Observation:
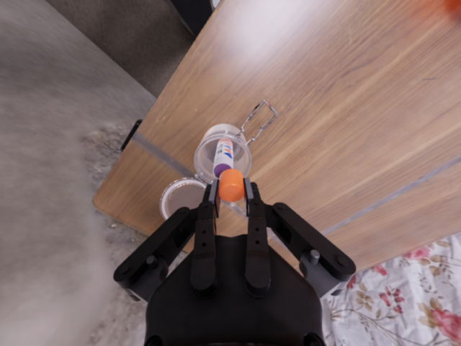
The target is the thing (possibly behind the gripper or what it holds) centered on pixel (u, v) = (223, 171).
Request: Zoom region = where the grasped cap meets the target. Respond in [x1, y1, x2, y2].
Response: [180, 120, 280, 220]
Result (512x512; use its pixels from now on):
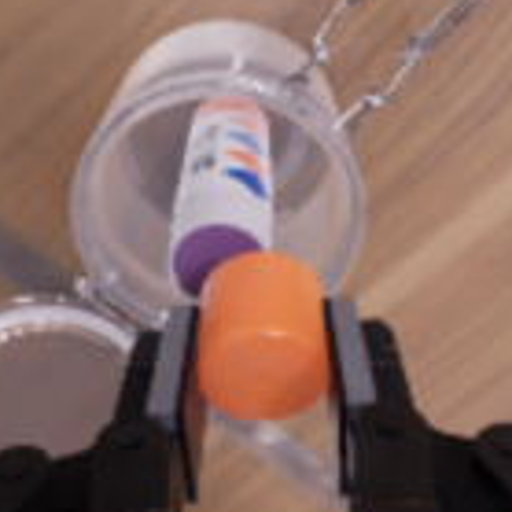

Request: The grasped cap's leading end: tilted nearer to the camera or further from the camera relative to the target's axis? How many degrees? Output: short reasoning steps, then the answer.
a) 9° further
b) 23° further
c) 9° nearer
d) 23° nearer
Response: Leading end at (262, 299)
20 mm back along its center line: (263, 362)
If it were straight, that would be at (263, 351)
The difference has a component of 12.1 px further from the camera
At about 3.99 px/mm, that's 12.1 / 3.99 = 3.0 mm
Its tail end leans asin(3.0 / 20) = 9° that way, so its leading end points nearer to the camera
Final answer: c

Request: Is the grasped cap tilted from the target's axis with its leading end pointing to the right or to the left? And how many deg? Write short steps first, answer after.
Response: Leading end at (262, 299)
20 mm back along its center line: (263, 362)
If it were straight, that would be at (263, 351)
The difference has a component of 0.9 px to the right
At about 4.91 px/mm, that's 0.9 / 4.91 = 0.2 mm
Its tail end leans asin(0.2 / 20) = 1° that way, so its leading end points to the left
Final answer: left, 1°

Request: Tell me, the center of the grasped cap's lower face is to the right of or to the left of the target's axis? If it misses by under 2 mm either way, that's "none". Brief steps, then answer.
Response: Leading end at (262, 299), target at (219, 267)
Gap along the axis ≈ 13.9 mm
Pushed straight on, it lands at (261, 268)
Its miss has a component of 42.1 px to the right
Scale that way ≈ 4.16 px/mm
Offset = 42.1 / 4.16 = 10.1 mm
Final answer: right
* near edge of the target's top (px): (220, 220)
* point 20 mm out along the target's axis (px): (216, 312)
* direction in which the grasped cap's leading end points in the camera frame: [-0.01, -0.62, 0.78]
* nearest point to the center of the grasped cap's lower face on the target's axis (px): (217, 297)
